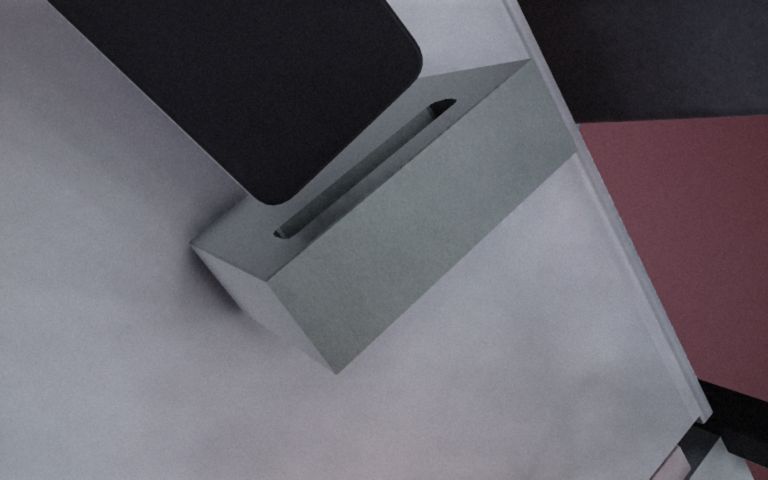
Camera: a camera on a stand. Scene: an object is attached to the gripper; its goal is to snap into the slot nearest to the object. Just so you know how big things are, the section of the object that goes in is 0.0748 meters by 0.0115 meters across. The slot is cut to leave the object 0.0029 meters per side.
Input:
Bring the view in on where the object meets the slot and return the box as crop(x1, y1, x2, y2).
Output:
crop(120, 0, 550, 430)
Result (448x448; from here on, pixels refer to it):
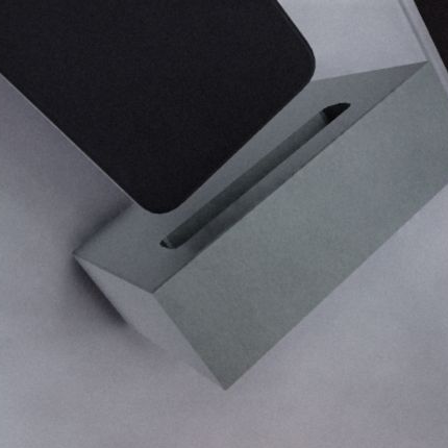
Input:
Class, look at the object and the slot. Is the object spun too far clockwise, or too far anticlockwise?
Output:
clockwise
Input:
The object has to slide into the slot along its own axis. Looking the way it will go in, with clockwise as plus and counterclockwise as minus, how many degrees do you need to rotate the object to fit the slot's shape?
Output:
-15.3°
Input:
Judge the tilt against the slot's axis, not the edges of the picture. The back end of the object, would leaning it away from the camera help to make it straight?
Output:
Yes
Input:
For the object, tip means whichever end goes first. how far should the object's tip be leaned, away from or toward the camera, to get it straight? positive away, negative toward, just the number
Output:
-9.0°
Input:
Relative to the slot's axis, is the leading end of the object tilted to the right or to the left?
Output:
Right
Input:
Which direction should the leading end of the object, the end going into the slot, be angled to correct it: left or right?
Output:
left
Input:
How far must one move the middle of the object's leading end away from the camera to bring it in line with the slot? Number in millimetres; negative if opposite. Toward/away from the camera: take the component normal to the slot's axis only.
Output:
0.0
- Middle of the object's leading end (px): (240, 143)
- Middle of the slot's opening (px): (258, 171)
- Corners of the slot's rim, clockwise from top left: (156, 244), (328, 104), (356, 101), (175, 250)
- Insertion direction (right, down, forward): [0.51, 0.77, 0.38]
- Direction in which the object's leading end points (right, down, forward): [0.60, 0.62, 0.51]
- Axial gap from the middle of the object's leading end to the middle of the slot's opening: 11.0 mm
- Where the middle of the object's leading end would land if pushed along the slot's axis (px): (258, 171)
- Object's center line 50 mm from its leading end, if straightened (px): (152, 4)
